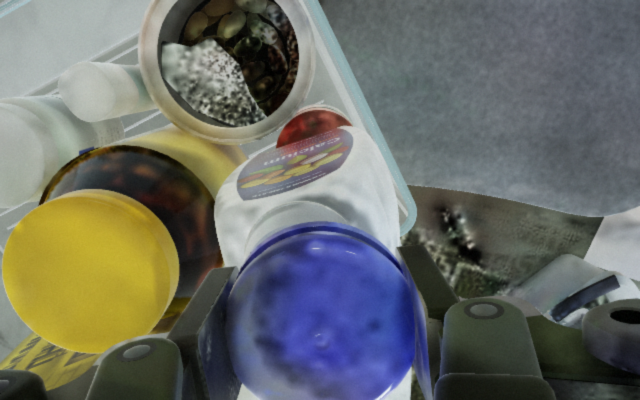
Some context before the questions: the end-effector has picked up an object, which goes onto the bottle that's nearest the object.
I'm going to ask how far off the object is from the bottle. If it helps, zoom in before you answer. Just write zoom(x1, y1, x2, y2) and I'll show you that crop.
zoom(180, 150, 430, 400)
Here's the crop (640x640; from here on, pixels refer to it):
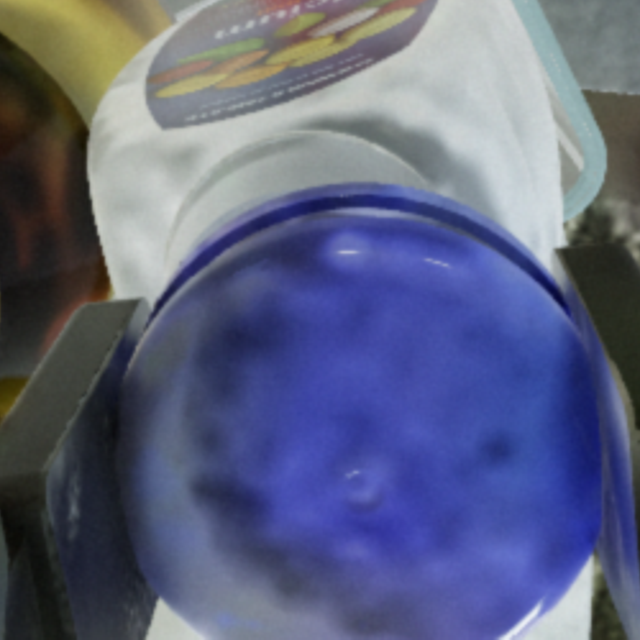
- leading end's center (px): (361, 399)
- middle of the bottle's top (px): (310, 329)
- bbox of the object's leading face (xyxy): [134, 182, 589, 598]
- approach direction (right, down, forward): [0.00, -0.23, 0.97]
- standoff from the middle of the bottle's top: 21 mm
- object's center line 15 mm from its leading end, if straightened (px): (362, 483)
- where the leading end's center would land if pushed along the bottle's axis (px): (360, 312)

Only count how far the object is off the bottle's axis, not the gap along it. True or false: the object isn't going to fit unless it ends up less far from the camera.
False

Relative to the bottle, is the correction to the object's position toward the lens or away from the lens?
Away from the lens
